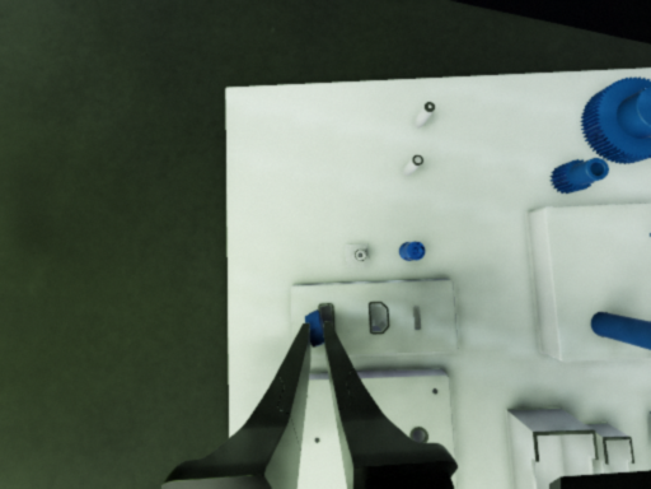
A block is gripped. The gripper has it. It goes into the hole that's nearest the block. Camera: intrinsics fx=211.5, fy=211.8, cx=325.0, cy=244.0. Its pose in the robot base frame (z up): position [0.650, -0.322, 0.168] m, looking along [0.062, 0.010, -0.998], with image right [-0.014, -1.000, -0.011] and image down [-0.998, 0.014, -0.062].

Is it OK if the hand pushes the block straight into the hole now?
Not yet. Turn the block 21.3° clockwise, as seen from its rear end. Shift the block 6 mm right and 3 mm closer to the camera. Then push it straight in.

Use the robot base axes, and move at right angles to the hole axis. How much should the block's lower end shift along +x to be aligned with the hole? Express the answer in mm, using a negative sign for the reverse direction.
2

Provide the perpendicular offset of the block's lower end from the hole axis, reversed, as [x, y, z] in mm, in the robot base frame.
[2.0, -5.7, 0.0]

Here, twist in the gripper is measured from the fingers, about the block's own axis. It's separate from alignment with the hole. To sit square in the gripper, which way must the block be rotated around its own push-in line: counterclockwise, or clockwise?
It must be rotated clockwise, by 19.8 degrees.

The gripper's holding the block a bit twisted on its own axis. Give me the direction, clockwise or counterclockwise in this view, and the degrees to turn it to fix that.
Clockwise, 19.8°

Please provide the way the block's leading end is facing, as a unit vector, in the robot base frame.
[0.00, 0.00, -1.00]
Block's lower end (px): [318, 323]
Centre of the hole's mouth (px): [326, 319]
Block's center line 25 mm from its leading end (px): [316, 336]
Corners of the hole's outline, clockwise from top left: [320, 306], [331, 305], [332, 333], [321, 334]

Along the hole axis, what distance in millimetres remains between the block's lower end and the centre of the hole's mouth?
Hard to tell from this far: roughly 0 to 12 mm. A closer look would settle it.
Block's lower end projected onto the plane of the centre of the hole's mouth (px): [318, 322]
